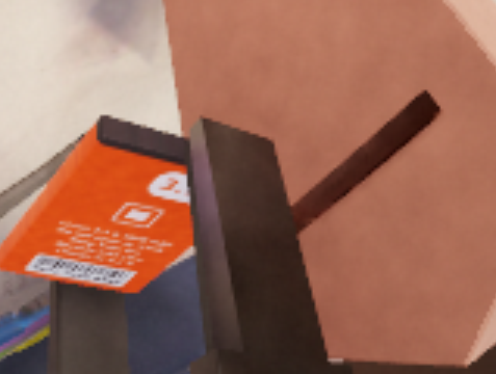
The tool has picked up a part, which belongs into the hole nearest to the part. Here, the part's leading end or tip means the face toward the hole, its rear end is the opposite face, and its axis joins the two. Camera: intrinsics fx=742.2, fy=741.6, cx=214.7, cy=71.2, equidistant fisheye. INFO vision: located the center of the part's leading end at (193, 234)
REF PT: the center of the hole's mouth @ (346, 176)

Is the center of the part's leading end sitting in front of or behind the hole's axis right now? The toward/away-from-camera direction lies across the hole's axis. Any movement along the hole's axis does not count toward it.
behind
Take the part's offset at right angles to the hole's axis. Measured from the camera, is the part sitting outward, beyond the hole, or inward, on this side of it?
Outward
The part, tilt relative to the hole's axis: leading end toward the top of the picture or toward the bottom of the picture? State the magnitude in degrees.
down, 19.5°
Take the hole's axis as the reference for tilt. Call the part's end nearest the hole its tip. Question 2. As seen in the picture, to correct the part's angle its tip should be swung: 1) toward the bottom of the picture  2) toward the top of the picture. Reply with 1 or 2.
2
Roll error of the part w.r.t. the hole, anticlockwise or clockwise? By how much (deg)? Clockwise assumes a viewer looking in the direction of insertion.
clockwise, 3.1°
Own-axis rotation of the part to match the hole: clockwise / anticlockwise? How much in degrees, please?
anticlockwise, 3.1°
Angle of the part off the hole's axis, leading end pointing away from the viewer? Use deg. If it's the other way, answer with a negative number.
-12.4
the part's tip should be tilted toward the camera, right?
no
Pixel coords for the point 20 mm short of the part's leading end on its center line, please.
(107, 216)
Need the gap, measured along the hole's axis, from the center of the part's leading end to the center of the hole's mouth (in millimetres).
24.9 mm
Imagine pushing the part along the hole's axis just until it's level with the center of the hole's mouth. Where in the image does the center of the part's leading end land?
(268, 218)
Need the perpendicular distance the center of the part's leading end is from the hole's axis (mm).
24.0 mm
